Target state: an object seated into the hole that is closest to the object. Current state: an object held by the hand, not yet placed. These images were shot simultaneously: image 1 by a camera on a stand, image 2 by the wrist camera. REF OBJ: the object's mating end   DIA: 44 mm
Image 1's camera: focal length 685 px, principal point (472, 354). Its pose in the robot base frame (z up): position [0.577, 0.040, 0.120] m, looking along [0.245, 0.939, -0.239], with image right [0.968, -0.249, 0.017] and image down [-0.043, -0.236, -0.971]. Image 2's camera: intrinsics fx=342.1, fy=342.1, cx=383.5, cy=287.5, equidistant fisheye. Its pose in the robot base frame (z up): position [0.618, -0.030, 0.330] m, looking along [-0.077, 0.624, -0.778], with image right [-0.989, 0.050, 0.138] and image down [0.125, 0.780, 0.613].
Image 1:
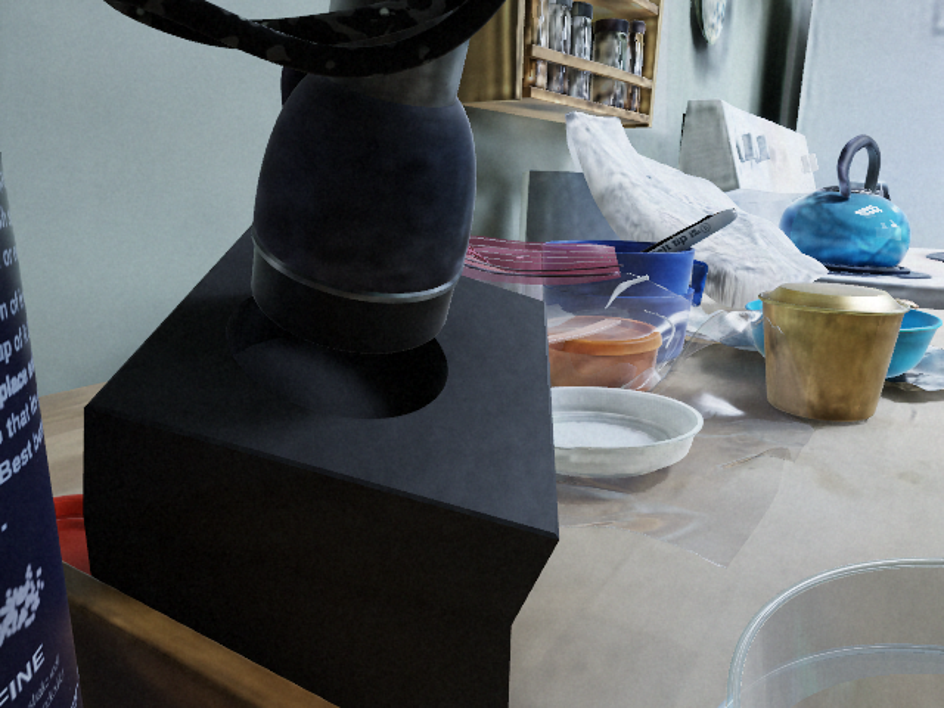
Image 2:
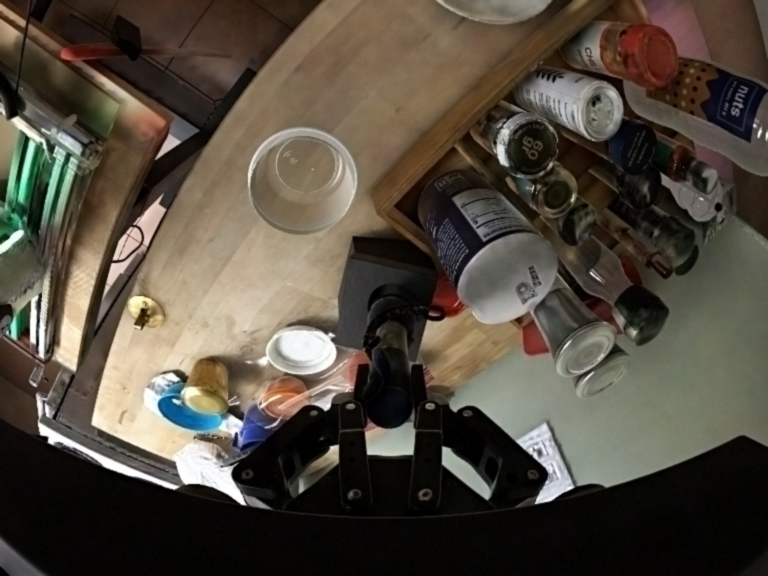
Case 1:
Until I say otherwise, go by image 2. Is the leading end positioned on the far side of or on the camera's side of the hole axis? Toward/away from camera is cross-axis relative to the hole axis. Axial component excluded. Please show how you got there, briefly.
Image 2: leading end at (392, 314), hole at (392, 307)
Image 1: leading end at (351, 299), hole at (342, 344)
Let g be the gap along the axis, d the offset away from image 2's camera, and s the offset to the right in image 2
s ≈ 0.6 mm
In image 2 it looks 6.4 mm out along the axis: 0.35 g + 0.94 d = 6.4
In image 1 it looks 10.3 mm out along the axis: 0.83 g + 0.56 d + 0.03 s = 10.3
Solving: g = 10.4 mm, d = 2.9 mm
=> far side

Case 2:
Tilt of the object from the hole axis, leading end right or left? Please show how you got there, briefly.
Leading end at (392, 314)
50 mm back along its center line: (391, 336)
If it were straight, that would be at (387, 336)
The difference has a component of 3.9 px right
At about 1.23 px/mm, that's 3.9 / 1.23 = 3.2 mm
Its back end leans asin(3.2 / 50) = 4° that way, so its leading end points left
=> left
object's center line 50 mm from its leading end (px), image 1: (392, 63)
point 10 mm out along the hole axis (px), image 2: (392, 311)
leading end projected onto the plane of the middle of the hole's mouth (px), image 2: (392, 310)
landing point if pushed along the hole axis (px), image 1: (342, 337)

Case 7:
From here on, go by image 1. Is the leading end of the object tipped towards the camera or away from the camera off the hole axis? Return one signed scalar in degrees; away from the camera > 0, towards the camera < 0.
0
